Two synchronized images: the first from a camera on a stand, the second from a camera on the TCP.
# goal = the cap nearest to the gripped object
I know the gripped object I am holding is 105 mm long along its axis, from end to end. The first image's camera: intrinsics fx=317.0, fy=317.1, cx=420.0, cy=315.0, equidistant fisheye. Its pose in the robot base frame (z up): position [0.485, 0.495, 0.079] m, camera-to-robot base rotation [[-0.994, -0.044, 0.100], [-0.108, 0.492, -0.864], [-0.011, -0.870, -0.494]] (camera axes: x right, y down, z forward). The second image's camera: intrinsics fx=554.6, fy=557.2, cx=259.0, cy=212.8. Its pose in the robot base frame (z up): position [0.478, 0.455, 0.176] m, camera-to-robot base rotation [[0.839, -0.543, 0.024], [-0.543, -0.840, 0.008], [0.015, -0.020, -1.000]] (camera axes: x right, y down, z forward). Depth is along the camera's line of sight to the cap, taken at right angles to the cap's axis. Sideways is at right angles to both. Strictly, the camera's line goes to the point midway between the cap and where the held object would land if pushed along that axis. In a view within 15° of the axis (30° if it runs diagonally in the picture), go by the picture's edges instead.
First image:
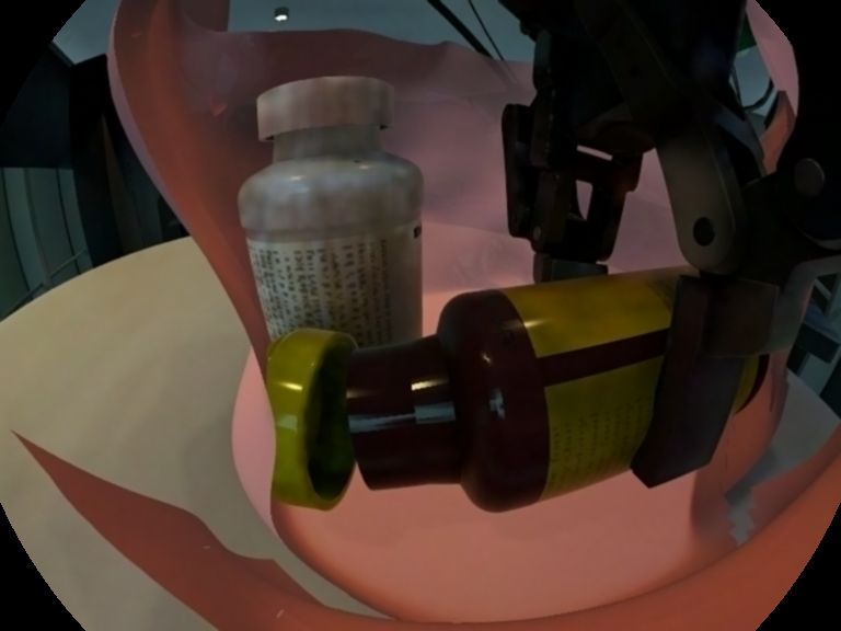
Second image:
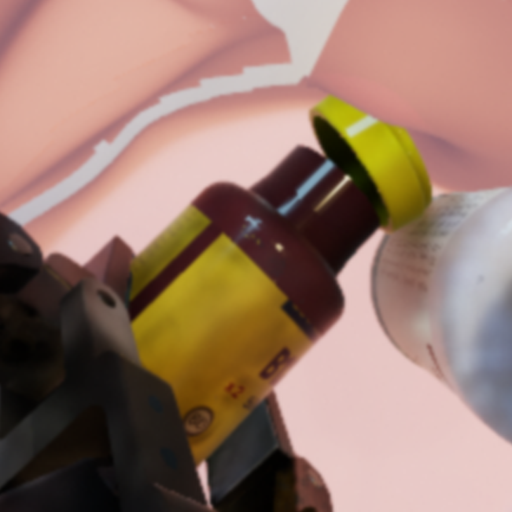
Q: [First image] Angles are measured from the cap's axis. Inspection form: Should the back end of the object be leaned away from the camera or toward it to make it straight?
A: The back end should be leaned 3° toward the camera.
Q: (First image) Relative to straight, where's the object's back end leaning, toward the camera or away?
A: It's leaning away from the camera.
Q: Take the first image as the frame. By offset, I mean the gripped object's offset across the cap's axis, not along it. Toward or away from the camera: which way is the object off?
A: Away from the camera
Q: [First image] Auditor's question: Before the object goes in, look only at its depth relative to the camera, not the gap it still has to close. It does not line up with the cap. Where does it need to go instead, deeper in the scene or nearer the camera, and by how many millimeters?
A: Nearer the camera, 1.2 mm
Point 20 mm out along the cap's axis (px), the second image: (287, 212)
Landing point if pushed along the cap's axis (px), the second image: (352, 177)
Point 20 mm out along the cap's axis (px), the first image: (432, 431)
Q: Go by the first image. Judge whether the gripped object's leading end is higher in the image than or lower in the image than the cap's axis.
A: Higher
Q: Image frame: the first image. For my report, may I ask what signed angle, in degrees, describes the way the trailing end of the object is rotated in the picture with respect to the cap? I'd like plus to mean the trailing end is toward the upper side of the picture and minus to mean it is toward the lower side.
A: +13°
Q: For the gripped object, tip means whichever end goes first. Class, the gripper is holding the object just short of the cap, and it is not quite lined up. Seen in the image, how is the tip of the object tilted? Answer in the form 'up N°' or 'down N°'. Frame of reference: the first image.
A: down 13°
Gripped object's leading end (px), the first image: (365, 420)
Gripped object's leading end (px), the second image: (336, 188)
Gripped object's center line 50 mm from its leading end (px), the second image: (202, 322)
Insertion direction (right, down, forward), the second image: [0.84, -0.54, 0.02]
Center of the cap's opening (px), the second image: (349, 172)
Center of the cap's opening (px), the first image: (340, 422)
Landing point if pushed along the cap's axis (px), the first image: (342, 417)
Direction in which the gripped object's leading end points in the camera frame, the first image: [-0.99, 0.14, -0.03]
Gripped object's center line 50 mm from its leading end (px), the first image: (579, 381)
